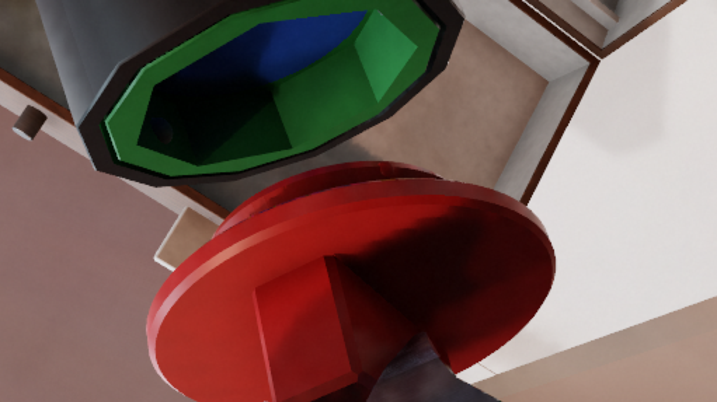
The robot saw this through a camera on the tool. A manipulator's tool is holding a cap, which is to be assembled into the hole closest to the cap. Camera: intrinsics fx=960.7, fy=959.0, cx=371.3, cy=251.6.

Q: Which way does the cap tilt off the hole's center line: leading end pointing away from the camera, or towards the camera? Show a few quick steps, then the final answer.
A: If it were straight, the cap would be seen about 75° from end-on
It's seen about 57° from end-on
Its rear end leans 75 - 57 = 18° towards the camera, so its leading end points away from the camera
Answer: Away

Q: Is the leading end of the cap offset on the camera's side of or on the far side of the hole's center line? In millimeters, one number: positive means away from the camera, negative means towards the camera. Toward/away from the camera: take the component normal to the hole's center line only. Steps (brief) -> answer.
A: Leading end at (338, 245), hole at (278, 96)
Gap along the axis ≈ 25.6 mm
Pushed straight in, it lands at (282, 96)
Its miss has a component of 1.4 px away from the camera
Scale that way ≈ 2.73 px/mm
Offset = 1.4 / 2.73 = 0.5 mm
Answer: 0.5

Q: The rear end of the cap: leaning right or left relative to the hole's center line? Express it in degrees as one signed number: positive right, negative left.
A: -5

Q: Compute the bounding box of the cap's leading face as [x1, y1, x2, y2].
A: [199, 154, 470, 317]

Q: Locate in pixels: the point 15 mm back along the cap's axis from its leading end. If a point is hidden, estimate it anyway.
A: (361, 332)

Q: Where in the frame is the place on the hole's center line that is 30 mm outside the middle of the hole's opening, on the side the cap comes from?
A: (345, 272)

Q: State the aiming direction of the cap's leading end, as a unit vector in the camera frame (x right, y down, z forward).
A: [-0.23, -0.82, 0.53]
